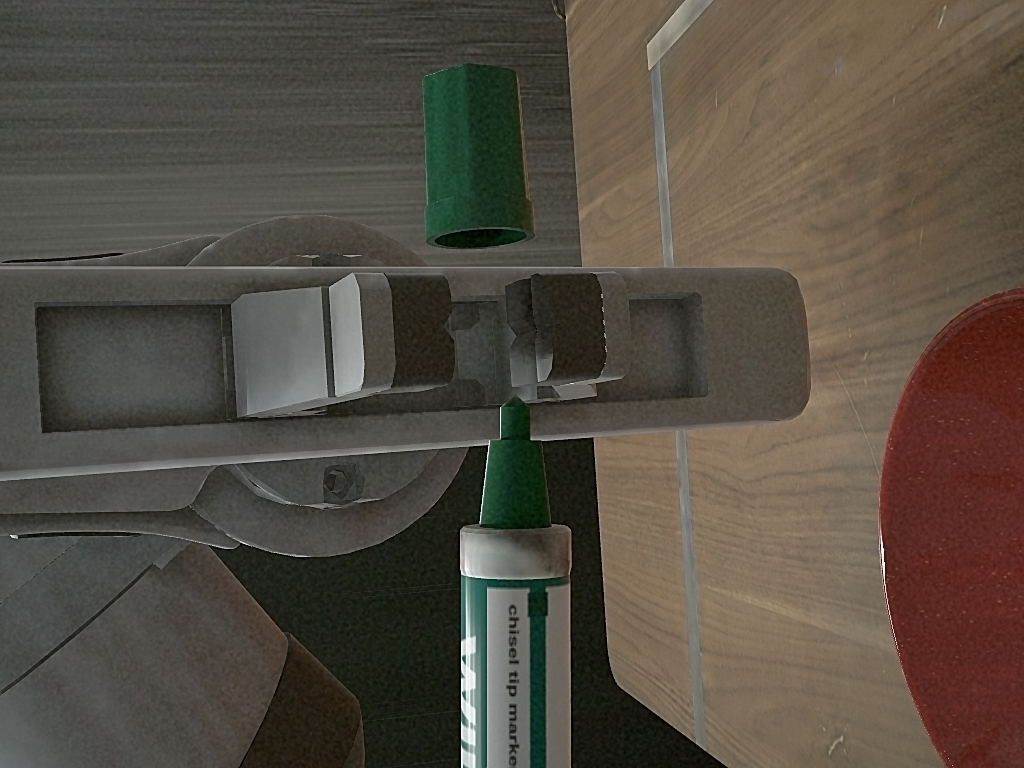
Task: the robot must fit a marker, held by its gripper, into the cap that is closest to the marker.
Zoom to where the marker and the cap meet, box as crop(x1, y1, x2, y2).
crop(190, 90, 810, 710)
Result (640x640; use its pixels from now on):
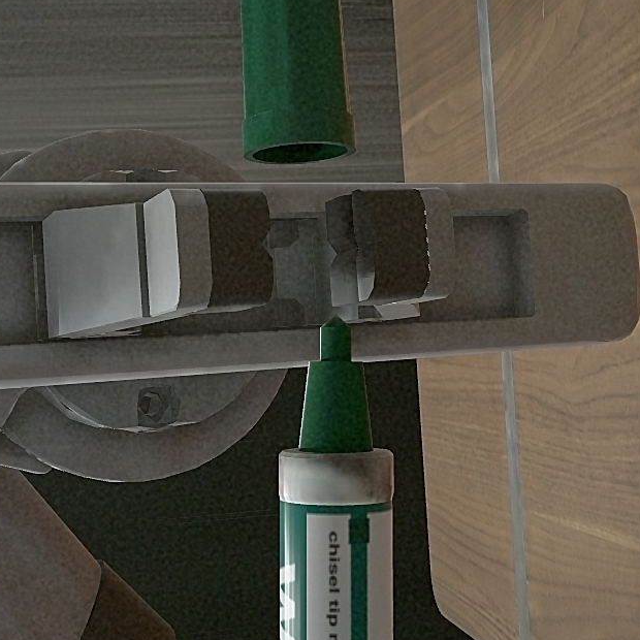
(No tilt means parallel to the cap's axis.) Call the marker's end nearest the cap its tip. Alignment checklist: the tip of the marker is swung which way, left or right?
right
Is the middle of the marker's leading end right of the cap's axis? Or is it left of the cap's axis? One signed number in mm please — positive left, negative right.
-3.9
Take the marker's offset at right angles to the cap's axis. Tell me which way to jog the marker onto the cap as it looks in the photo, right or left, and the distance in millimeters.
Left, 3.9 millimeters
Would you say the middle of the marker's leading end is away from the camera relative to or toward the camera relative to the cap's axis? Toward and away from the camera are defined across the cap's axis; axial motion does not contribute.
Toward
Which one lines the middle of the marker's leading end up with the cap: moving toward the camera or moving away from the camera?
Away
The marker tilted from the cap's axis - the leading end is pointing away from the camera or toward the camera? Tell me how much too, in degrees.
0°
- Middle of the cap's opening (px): [300, 153]
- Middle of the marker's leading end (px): [335, 314]
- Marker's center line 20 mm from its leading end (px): [336, 450]
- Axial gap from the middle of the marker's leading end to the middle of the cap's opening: 25.9 mm
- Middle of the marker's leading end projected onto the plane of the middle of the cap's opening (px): [324, 141]
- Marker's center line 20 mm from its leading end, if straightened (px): [344, 450]
